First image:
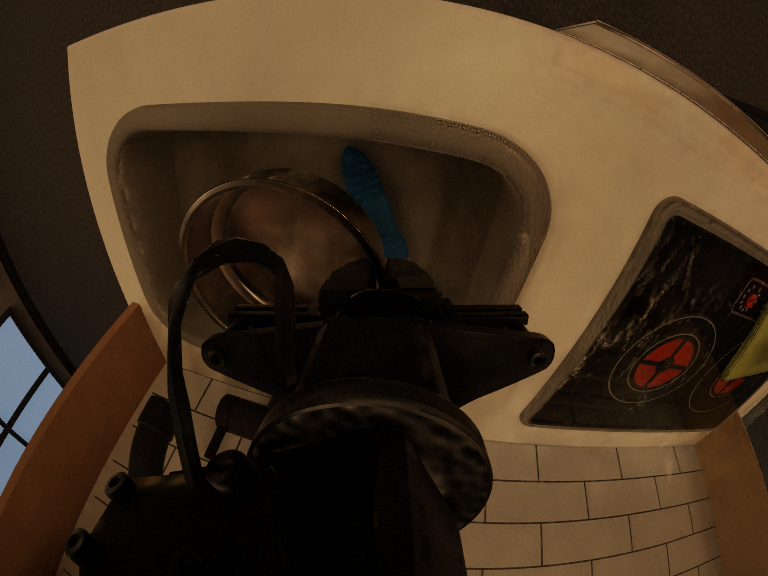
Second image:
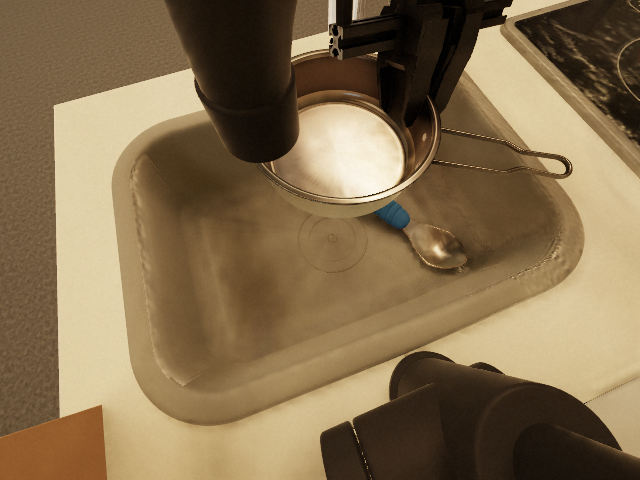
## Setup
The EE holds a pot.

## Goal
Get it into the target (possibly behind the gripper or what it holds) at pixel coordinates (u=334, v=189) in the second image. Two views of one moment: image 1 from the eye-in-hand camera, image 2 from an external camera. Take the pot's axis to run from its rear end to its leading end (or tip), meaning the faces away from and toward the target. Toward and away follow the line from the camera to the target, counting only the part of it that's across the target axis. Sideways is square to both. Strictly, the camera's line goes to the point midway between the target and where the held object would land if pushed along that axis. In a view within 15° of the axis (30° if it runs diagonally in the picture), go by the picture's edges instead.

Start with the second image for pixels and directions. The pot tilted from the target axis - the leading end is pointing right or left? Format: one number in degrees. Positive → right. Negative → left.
-1
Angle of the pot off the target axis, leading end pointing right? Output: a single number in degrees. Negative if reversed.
-1
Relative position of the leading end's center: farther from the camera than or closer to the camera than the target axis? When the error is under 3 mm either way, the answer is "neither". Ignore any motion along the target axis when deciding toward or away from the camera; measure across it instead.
Farther
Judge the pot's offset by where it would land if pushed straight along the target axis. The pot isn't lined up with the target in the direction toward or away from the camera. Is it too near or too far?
Too far
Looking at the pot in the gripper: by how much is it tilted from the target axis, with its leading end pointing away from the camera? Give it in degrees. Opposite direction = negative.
0
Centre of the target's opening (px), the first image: (279, 280)
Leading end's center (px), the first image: (295, 252)
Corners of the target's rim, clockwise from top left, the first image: (105, 130), (547, 175), (447, 403), (165, 333)
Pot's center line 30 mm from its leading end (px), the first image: (271, 291)
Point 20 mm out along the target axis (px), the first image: (264, 304)
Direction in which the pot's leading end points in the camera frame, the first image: [0.14, -0.62, 0.77]
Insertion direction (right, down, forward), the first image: [0.15, -0.61, 0.78]
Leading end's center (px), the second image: (337, 154)
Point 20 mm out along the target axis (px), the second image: (335, 168)
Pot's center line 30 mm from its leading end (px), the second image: (341, 113)
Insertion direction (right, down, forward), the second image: [0.02, 0.34, 0.94]
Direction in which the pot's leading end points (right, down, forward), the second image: [-0.01, 0.34, 0.94]
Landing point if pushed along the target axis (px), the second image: (337, 155)
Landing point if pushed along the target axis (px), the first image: (296, 250)
